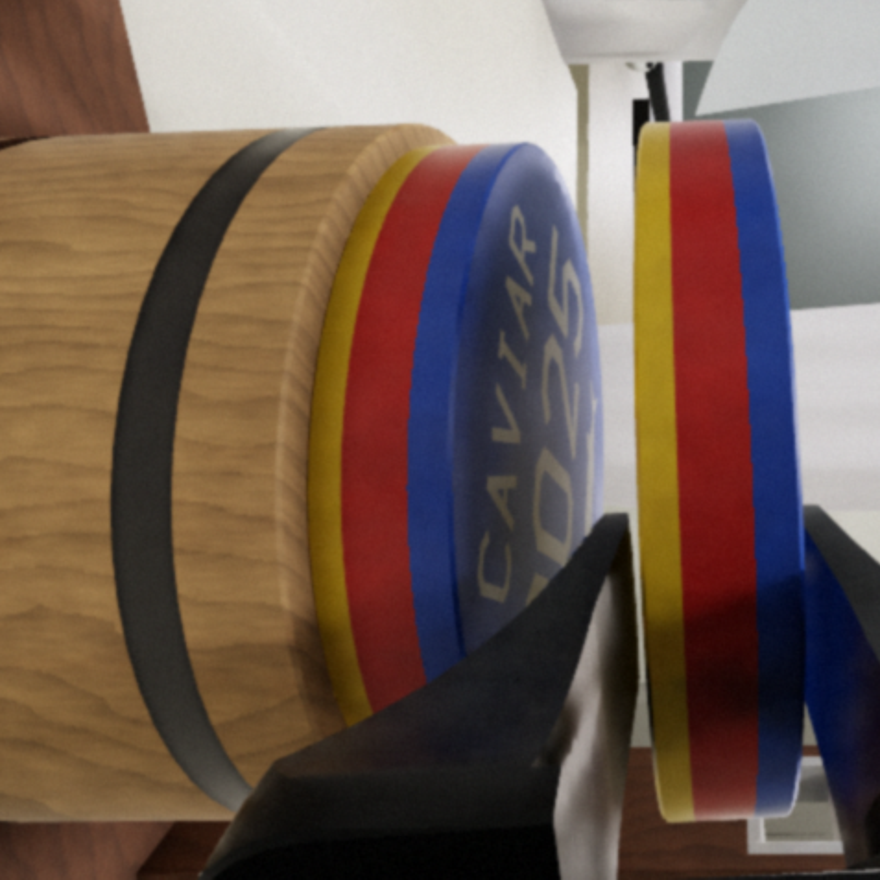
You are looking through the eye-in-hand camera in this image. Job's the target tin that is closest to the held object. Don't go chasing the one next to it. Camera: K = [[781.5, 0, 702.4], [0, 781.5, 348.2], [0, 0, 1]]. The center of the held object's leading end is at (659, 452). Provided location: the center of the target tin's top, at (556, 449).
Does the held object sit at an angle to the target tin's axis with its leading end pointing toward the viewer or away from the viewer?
Toward
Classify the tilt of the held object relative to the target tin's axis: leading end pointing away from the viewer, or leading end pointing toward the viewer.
Toward
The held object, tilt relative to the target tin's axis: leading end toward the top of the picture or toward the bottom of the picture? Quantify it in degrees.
1° down
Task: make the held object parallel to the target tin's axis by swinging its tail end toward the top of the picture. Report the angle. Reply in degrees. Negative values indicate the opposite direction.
-1
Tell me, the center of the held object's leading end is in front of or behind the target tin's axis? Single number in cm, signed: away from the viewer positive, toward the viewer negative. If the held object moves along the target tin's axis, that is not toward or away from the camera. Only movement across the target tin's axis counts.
-0.95
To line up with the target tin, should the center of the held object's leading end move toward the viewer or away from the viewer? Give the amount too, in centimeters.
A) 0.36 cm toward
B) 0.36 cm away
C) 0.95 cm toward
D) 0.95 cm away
D
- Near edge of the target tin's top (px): (450, 450)
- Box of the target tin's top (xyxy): [450, 144, 604, 787]
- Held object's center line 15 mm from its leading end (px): (734, 449)
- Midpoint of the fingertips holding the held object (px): (714, 565)
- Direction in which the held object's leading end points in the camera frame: [-1.00, 0.04, -0.01]
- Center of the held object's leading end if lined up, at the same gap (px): (663, 447)
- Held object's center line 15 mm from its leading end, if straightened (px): (734, 450)
